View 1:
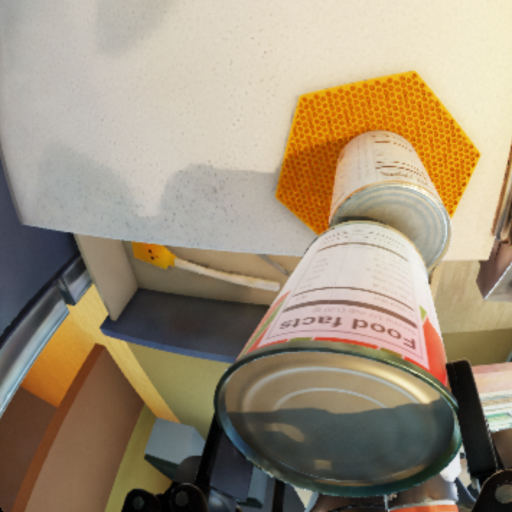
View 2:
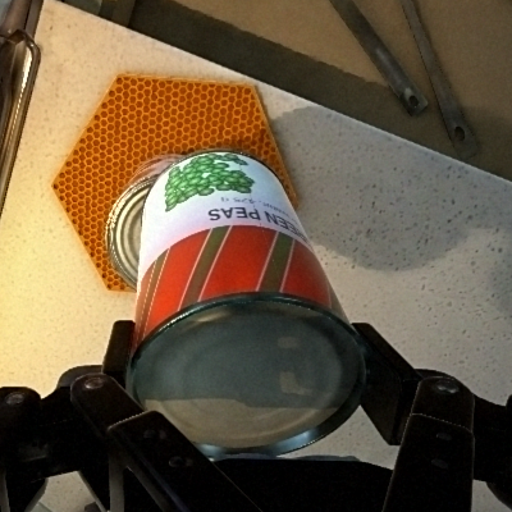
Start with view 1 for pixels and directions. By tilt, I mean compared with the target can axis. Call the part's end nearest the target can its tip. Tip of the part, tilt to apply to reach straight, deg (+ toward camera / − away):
15°
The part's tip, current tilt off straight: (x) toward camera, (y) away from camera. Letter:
y
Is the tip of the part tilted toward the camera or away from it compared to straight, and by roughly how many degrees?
Away from the camera, 15°
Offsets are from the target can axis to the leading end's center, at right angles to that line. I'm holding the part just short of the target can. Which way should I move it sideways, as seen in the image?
Right.
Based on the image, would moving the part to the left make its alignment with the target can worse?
Yes
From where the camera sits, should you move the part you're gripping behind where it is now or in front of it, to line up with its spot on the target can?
In front
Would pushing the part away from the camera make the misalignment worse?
Yes
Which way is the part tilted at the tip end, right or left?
Right
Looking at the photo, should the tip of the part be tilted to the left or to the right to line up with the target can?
To the left.
